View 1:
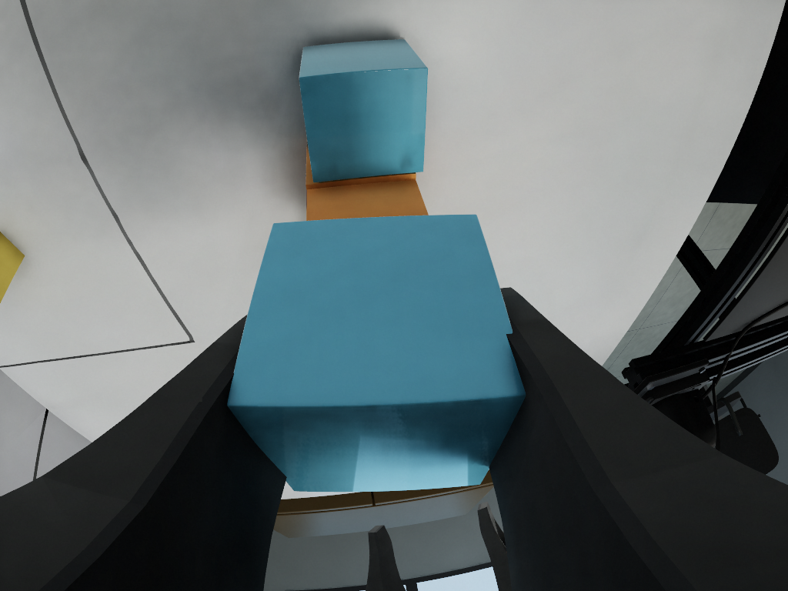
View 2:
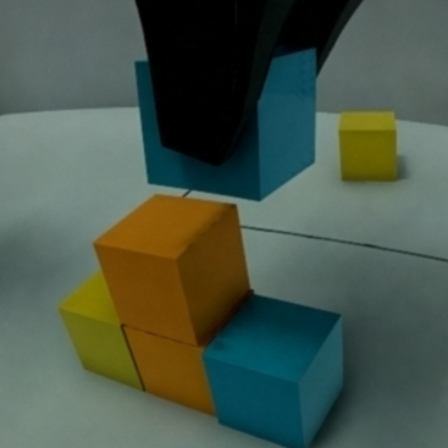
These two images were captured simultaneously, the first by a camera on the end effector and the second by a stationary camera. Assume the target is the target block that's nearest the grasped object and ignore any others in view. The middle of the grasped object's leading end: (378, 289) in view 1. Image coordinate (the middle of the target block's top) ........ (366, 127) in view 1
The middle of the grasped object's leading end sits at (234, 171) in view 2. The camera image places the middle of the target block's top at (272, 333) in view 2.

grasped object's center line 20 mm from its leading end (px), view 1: (380, 363)
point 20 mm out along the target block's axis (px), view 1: (373, 156)
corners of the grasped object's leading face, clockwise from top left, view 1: (272, 222), (477, 213), (458, 338), (307, 344)
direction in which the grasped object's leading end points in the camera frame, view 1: [-0.04, -0.73, 0.69]
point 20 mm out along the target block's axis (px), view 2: (266, 290)
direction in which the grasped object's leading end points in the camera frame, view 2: [0.04, 0.77, 0.63]
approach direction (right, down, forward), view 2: [0.15, 0.71, 0.68]
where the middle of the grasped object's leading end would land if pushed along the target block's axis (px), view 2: (258, 321)
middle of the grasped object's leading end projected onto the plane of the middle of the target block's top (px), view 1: (354, 151)
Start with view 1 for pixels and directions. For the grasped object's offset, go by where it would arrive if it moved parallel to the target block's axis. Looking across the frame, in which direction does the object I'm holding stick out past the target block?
To the left.
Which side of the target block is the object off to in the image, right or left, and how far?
Left, 5.5 mm
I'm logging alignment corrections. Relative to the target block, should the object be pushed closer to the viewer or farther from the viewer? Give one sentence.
It should be pushed closer to the viewer.
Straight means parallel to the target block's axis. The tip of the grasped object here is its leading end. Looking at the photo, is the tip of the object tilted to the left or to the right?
To the right.
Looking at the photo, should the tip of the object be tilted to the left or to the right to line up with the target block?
To the left.
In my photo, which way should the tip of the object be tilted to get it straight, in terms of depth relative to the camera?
Toward the camera
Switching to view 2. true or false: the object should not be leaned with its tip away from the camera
false
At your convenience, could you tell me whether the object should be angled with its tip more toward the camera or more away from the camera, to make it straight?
Away
